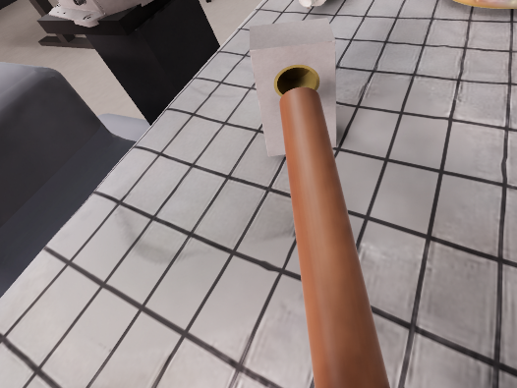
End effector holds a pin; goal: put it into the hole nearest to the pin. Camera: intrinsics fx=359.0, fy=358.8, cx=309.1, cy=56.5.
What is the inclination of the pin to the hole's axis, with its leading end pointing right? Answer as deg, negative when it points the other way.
-1

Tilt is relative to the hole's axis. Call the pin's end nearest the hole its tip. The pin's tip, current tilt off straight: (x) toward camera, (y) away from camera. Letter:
x

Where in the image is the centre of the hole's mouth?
(296, 83)

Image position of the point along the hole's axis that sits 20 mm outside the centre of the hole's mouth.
(300, 103)

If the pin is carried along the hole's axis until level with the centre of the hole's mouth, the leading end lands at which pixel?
(296, 83)
